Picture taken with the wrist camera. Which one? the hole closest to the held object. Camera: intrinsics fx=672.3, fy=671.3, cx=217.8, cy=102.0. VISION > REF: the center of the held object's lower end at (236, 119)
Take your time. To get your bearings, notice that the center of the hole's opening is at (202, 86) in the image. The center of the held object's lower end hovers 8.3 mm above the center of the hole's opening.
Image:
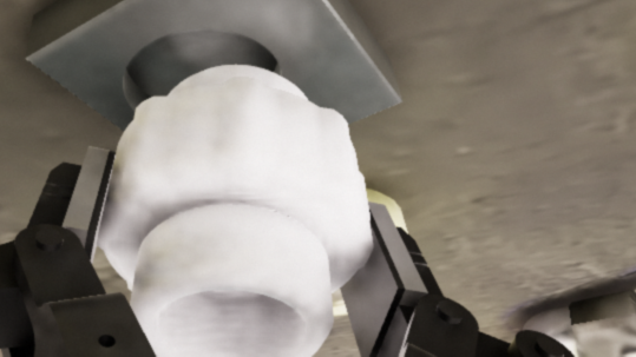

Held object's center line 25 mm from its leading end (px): (234, 186)
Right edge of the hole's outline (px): (282, 81)
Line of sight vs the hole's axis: 48°
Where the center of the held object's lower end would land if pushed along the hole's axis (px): (235, 96)
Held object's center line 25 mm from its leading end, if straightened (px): (243, 195)
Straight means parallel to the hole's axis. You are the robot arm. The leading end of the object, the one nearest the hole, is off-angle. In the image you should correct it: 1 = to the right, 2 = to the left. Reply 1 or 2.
2
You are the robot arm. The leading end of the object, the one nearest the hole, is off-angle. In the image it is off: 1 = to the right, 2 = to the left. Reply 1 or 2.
1
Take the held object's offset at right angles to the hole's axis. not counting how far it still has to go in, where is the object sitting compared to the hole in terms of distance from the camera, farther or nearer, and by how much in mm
farther, 5 mm
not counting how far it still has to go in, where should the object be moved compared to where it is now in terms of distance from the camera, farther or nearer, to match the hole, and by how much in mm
nearer, 5 mm
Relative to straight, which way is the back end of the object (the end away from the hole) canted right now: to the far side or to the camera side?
Camera side
